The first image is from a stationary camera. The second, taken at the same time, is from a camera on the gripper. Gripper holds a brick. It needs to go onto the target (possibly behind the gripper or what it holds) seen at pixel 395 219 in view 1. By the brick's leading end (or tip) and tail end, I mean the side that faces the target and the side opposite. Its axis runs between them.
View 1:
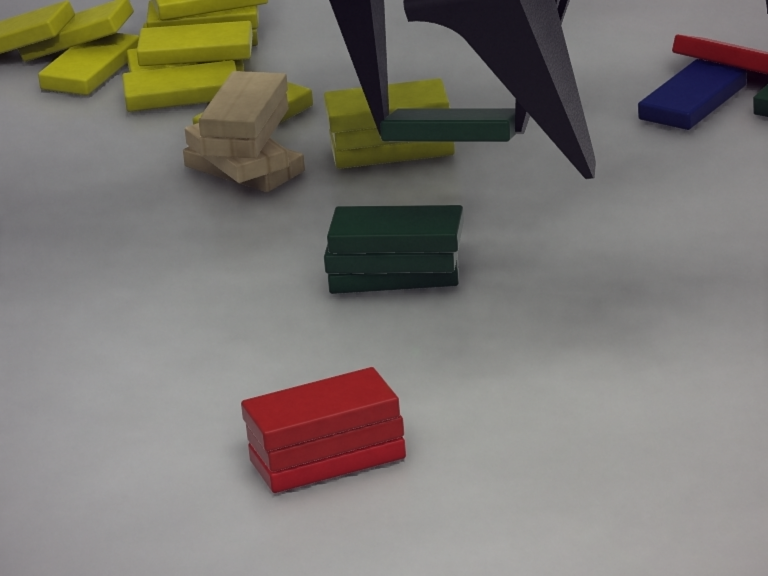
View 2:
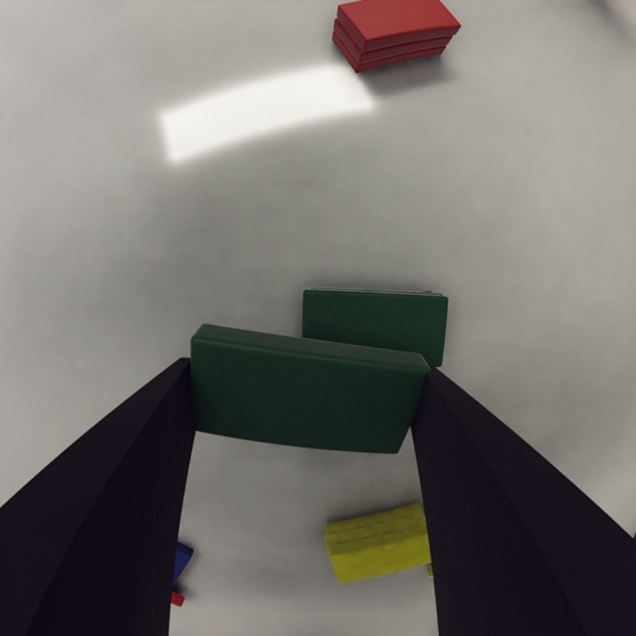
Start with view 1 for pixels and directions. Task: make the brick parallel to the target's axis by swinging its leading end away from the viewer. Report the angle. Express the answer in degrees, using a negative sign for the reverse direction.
14

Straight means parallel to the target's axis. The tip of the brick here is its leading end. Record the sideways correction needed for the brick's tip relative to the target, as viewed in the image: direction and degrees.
Right, 2°

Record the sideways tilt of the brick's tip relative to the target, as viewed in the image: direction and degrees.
Left, 2°

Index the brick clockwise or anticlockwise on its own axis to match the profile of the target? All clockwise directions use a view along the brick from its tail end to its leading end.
Anticlockwise

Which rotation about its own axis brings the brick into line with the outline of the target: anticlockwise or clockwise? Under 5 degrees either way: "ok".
Anticlockwise

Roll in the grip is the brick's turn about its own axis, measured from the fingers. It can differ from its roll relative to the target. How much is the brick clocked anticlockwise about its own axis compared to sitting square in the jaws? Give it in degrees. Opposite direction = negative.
-7

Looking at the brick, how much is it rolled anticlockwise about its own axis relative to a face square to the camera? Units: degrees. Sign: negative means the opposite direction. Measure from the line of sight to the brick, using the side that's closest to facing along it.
-14

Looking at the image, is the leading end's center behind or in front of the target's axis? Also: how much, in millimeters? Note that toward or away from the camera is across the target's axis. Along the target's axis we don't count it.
Behind, 4 mm

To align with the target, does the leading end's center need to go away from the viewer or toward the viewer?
Toward

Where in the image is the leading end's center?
(452, 135)

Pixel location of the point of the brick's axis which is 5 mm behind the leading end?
(451, 120)

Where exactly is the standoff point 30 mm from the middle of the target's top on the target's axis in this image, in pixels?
(388, 135)

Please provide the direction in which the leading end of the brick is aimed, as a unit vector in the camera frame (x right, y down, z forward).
[0.05, 0.97, 0.24]

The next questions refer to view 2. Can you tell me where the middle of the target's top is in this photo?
(378, 331)

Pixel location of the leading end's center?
(305, 386)

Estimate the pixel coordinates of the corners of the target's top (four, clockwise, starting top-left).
(302, 288), (450, 295), (443, 368), (299, 367)

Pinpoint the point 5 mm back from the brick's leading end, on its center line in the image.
(305, 401)

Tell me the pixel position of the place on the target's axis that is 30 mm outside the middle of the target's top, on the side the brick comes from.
(412, 357)

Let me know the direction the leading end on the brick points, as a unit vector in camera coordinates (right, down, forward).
[-0.03, -0.37, 0.93]

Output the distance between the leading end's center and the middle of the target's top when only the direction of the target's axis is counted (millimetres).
26 mm

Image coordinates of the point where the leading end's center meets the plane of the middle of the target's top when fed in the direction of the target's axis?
(306, 354)

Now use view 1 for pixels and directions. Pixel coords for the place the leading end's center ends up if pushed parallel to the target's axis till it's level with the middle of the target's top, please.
(457, 208)

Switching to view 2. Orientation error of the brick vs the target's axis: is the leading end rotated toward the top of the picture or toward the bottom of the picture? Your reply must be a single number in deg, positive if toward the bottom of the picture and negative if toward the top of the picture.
-14

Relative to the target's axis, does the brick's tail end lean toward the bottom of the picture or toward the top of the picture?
Down
